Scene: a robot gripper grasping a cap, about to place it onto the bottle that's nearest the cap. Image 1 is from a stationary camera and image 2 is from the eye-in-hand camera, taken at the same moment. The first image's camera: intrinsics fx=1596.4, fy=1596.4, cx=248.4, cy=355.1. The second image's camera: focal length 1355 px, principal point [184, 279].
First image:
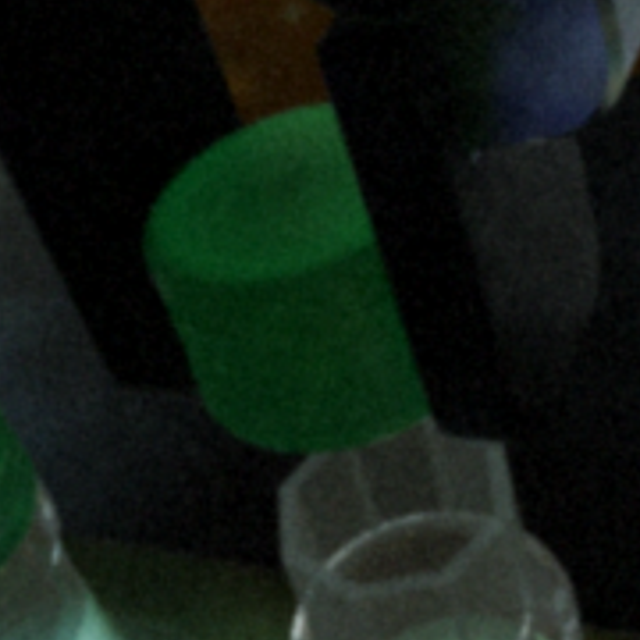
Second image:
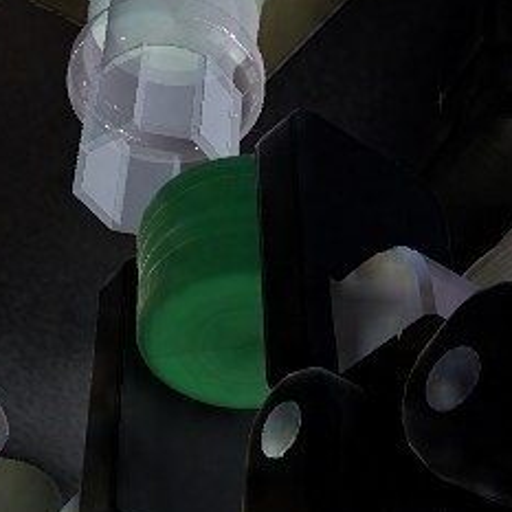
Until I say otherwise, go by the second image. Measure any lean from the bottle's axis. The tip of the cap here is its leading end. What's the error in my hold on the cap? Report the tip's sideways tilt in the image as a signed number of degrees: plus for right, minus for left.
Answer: -3°

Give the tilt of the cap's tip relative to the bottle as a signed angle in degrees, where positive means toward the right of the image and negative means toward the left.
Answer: -3°

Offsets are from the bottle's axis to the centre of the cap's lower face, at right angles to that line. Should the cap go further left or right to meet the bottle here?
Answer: left

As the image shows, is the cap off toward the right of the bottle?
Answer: Yes

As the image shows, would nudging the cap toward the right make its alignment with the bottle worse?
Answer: Yes

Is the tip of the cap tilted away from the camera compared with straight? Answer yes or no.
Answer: yes
